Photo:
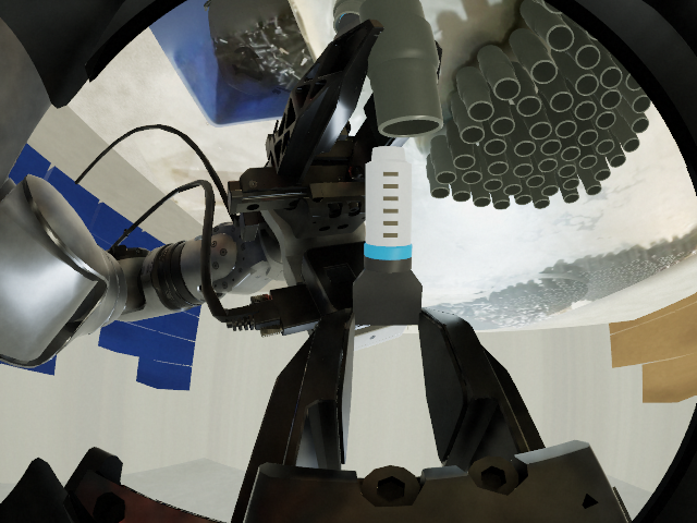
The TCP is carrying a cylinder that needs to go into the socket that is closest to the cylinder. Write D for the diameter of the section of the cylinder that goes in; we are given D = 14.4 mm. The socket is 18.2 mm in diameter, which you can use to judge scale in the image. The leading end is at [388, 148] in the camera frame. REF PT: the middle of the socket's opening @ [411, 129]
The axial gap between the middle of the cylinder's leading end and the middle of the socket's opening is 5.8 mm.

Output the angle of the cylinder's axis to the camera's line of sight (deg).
81.2°
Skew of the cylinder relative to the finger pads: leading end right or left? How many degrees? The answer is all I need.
right, 0.1°
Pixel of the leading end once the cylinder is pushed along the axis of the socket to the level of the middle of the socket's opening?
[386, 131]
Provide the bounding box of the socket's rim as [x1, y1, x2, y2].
[382, 119, 440, 137]
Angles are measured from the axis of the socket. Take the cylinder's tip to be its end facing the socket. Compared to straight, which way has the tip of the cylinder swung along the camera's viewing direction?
Toward the camera
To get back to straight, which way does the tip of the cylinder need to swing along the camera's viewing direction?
Away from the camera
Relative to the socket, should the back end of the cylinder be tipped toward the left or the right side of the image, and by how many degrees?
Toward the right side, 6.2 degrees
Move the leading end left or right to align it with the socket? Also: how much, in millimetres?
right, 7.9 mm
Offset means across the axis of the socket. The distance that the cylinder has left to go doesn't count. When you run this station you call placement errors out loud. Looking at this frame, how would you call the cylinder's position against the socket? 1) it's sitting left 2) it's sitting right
1
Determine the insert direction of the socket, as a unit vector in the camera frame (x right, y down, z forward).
[-0.10, -0.99, -0.12]
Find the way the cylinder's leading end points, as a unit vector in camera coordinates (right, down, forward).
[-0.01, -0.98, -0.22]
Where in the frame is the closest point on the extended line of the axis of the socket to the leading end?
[413, 146]
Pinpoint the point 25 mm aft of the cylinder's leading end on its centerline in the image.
[388, 227]
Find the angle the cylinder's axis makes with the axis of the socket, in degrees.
7.5°
